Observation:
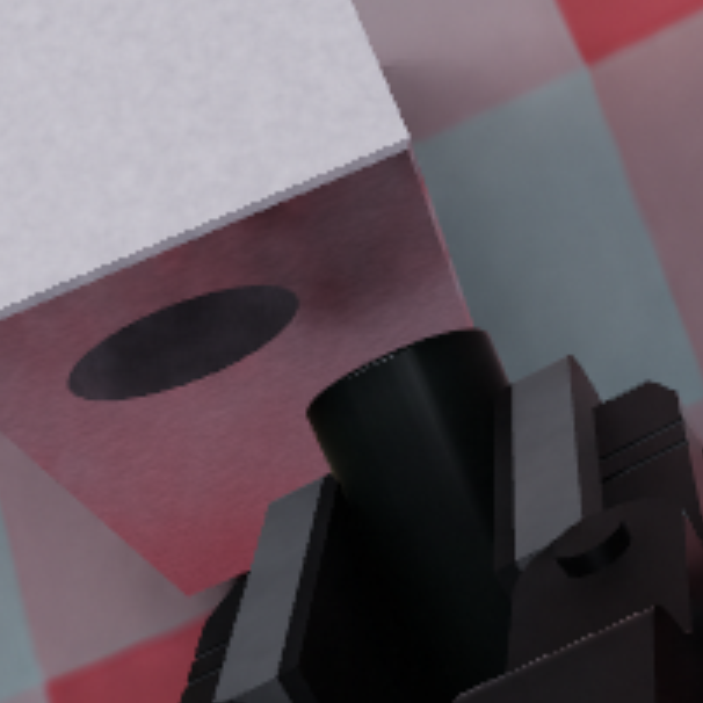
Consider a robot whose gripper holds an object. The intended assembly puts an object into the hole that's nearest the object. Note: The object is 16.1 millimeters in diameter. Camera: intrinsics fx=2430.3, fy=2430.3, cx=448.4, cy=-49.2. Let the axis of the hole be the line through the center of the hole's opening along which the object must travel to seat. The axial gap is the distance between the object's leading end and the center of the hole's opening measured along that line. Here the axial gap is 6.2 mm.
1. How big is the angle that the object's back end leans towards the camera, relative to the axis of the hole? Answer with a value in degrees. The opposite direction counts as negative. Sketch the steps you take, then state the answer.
If it were straight, the object would be seen about 73° from end-on
It's seen about 78° from end-on
Its back end leans 78 - 73 = 5° away from the camera, so its leading end points towards the camera
Answer: -5

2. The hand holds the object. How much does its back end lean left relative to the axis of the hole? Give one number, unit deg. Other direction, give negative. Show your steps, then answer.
Leading end at (396, 371)
20 mm back along its center line: (497, 604)
If it were straight, that would be at (491, 603)
The difference has a component of 6.1 px right
At about 12.9 px/mm, that's 6.1 / 12.9 = 0.5 mm
Its back end leans asin(0.5 / 20) = 1° that way, so its leading end points left
Answer: -1

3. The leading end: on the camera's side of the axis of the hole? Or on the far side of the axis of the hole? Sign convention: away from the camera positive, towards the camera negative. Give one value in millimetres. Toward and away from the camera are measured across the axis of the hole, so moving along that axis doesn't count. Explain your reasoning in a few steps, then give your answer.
Leading end at (396, 371), hole at (184, 344)
Gap along the axis ≈ 6.2 mm
Pushed straight in, it lands at (369, 303)
Its miss has a component of 30.6 px away from the camera
Scale that way ≈ 4.0 px/mm
Offset = 30.6 / 4.0 = 7.6 mm
Answer: 7.6

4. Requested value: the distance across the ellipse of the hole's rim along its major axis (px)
246 px

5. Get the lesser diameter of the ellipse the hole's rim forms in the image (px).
80 px

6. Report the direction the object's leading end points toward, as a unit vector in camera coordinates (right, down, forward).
[-0.40, -0.85, 0.35]

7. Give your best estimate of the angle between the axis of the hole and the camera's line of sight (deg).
71°
